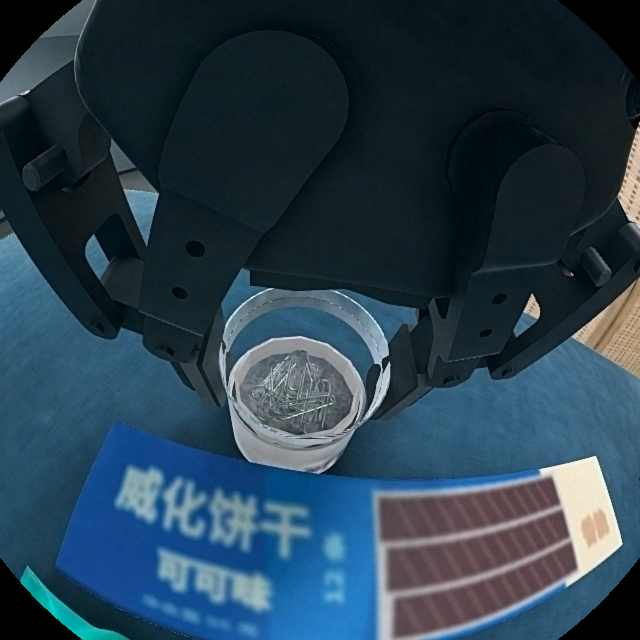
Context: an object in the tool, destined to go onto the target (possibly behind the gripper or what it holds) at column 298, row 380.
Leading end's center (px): [303, 367]
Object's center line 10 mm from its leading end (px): [306, 355]
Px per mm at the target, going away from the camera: 2.0
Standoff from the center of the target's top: 7.7 mm
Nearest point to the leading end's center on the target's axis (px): [300, 367]
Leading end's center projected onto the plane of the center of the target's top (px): [300, 380]
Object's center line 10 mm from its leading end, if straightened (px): [306, 348]
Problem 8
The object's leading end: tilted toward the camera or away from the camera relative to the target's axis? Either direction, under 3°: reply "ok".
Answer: Away
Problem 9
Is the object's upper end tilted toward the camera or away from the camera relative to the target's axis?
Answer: Toward
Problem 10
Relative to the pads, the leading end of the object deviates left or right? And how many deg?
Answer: Right, 0.5°
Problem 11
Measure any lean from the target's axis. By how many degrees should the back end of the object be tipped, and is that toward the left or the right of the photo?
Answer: 2.3°, toward the left.
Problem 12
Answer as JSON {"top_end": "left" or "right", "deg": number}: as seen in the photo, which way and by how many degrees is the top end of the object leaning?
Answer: {"top_end": "right", "deg": 2.3}
